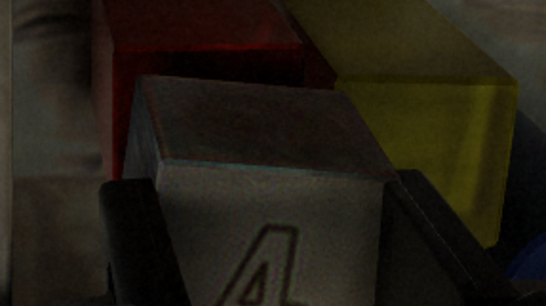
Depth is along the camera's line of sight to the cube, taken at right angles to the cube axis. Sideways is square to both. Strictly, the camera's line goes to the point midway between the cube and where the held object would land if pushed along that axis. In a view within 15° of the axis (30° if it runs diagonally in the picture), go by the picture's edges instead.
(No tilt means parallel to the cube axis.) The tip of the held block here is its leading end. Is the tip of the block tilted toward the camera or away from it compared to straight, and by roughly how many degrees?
Toward the camera, 4°
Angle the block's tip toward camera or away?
away
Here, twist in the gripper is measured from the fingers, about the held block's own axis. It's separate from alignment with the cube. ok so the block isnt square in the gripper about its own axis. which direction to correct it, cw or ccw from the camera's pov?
ccw
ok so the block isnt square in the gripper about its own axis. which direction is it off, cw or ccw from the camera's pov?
cw
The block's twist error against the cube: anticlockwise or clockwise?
The twist error is clockwise.
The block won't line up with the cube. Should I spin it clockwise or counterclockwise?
Spin it 7° counterclockwise.
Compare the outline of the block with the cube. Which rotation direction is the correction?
Counterclockwise
